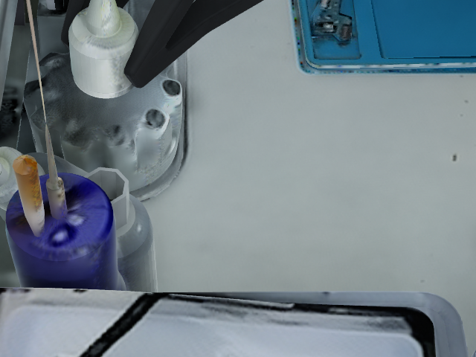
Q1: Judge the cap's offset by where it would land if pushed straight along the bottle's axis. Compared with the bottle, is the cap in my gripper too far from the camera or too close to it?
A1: It's too far from the camera.
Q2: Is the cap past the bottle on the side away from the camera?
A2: Yes
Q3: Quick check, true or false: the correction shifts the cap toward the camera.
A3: True
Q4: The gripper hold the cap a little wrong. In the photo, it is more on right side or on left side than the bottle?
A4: Right side
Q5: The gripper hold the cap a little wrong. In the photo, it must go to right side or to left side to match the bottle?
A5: Left side
